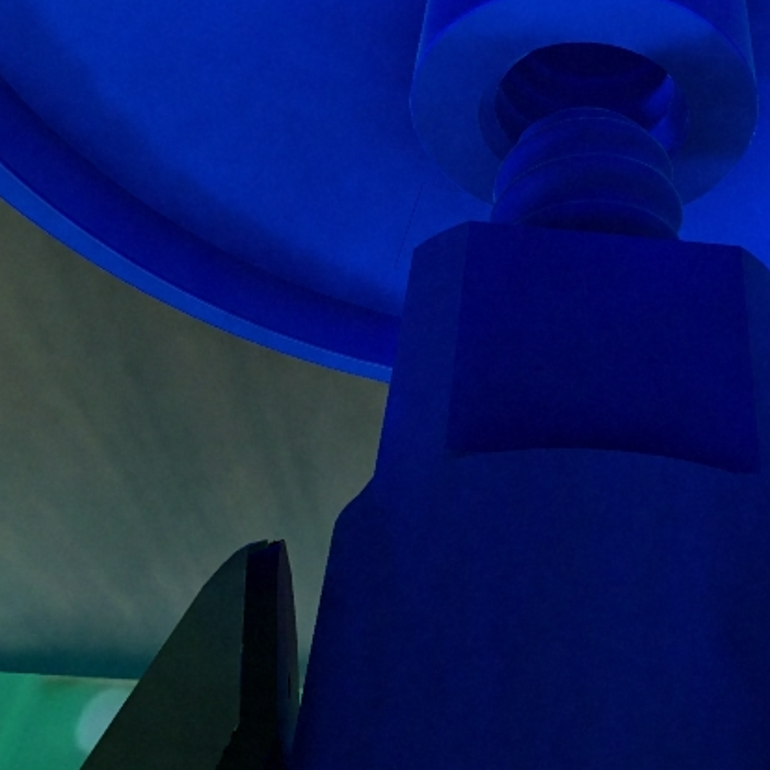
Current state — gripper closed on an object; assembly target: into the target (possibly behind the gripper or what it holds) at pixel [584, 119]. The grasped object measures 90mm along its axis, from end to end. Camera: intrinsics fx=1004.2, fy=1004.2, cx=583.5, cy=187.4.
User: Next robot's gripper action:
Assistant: It's lined up and straight, so push it straight in.

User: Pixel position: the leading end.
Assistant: (587, 154)

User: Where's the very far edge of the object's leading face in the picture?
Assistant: (585, 201)

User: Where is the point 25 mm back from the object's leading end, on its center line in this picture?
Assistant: (582, 328)

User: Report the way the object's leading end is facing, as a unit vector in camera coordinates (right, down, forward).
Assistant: [0.02, -0.76, 0.65]

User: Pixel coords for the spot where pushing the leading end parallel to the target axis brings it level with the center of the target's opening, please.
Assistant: (588, 119)

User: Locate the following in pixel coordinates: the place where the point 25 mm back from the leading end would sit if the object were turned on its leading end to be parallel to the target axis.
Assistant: (582, 330)
